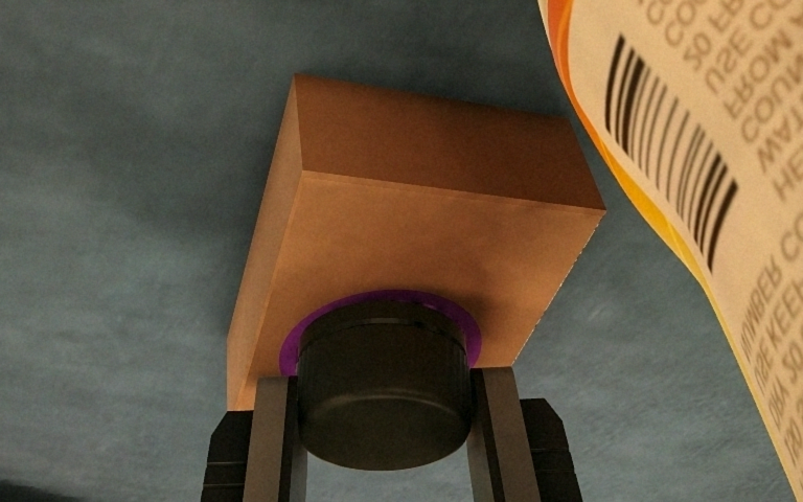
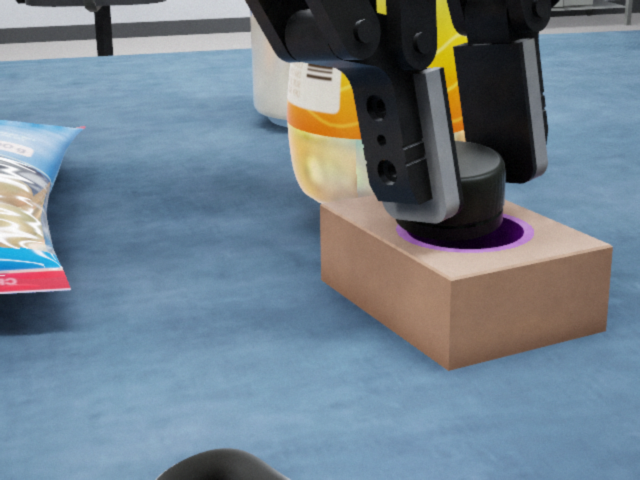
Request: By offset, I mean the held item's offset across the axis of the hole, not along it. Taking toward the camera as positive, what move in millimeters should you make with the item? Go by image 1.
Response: -5.7 mm
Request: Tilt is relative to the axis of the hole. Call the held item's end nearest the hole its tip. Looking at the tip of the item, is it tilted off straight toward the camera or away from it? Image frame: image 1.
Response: Toward
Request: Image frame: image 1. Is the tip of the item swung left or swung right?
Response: It's swung right.
